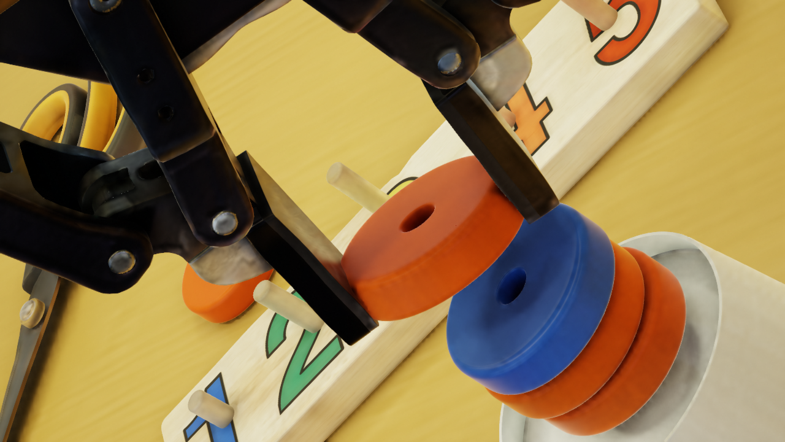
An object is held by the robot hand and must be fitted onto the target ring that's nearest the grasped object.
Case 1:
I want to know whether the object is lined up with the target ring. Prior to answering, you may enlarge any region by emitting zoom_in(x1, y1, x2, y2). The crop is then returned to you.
zoom_in(280, 62, 660, 442)
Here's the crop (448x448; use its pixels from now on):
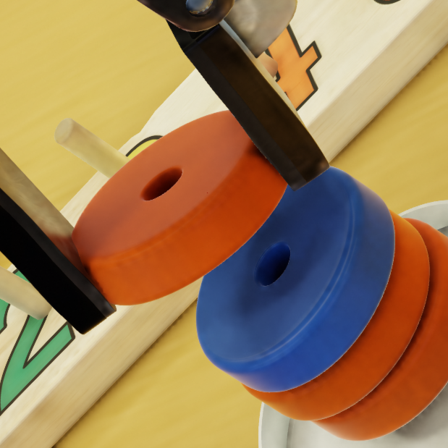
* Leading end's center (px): [197, 229]
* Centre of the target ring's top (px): [271, 264]
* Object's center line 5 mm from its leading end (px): [179, 206]
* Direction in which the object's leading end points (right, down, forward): [0.57, 0.74, 0.35]
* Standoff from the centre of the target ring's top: 0.014 m
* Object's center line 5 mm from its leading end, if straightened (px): [174, 215]
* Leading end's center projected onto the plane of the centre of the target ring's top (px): [258, 269]
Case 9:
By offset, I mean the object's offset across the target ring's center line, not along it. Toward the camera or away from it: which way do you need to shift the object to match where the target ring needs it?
Toward
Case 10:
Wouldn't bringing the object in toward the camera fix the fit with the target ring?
Yes
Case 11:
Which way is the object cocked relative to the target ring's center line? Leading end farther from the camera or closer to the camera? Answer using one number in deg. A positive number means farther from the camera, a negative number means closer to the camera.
-8
